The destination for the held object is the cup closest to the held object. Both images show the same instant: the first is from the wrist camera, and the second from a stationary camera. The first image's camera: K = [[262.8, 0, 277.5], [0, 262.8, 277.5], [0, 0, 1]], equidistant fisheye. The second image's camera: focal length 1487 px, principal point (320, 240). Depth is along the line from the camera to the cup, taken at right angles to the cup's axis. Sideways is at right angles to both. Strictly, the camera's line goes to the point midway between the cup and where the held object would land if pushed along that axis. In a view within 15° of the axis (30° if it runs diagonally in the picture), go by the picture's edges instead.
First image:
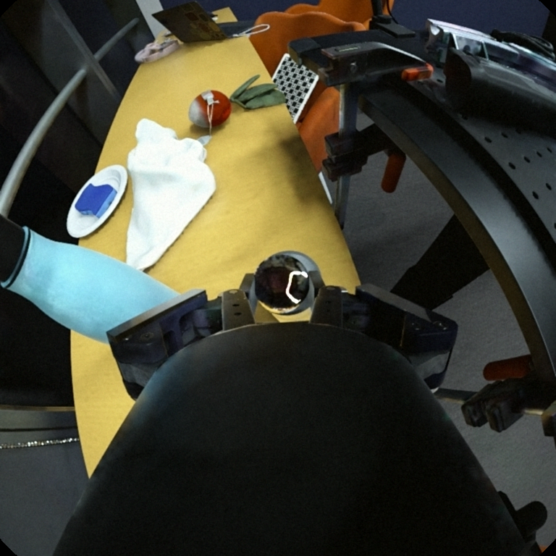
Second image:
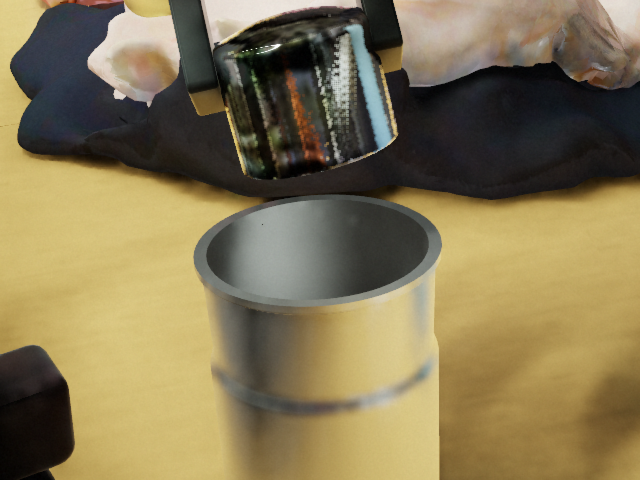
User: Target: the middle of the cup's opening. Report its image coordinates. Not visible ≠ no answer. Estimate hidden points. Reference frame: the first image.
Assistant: (287, 282)
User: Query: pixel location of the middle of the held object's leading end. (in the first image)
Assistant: (280, 288)
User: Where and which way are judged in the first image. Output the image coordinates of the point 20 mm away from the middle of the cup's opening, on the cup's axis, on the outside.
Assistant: (283, 273)
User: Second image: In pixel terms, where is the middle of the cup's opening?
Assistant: (317, 250)
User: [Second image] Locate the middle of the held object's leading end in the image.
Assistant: (321, 153)
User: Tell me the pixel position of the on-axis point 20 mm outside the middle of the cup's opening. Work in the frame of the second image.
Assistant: (312, 171)
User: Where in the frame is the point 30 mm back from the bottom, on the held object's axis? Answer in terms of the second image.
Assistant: (287, 29)
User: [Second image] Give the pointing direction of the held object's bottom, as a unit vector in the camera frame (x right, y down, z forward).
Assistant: [0.26, 0.93, 0.27]
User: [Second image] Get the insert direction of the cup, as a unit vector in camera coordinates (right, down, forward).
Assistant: [0.06, 0.90, 0.44]
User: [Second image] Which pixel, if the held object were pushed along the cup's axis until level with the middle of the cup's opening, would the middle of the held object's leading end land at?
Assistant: (325, 227)
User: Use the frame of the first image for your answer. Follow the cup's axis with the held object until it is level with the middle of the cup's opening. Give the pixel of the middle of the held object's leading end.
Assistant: (284, 295)
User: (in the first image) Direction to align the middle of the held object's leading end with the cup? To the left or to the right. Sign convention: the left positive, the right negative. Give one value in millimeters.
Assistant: -7
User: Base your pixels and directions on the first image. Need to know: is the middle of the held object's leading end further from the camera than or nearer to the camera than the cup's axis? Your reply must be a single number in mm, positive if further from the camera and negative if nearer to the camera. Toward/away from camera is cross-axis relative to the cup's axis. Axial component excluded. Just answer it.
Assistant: -9
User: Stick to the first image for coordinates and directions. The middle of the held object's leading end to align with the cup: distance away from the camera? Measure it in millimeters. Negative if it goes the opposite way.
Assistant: 9
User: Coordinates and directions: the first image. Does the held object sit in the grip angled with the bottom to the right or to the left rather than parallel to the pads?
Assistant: Left
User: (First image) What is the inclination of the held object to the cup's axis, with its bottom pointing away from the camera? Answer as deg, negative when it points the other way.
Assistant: 14
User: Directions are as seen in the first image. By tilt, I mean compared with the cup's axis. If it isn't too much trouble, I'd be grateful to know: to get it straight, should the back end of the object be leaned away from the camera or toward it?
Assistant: Away
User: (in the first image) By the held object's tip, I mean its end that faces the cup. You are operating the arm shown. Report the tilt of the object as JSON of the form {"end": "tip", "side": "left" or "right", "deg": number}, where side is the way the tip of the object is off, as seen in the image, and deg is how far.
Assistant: {"end": "tip", "side": "left", "deg": 6}
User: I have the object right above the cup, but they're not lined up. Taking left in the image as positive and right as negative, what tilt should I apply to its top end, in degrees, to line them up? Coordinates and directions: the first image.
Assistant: 6°
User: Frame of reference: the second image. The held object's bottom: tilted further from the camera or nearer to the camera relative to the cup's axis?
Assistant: Nearer
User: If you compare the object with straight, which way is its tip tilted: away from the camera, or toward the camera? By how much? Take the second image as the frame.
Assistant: Toward the camera, 10 degrees
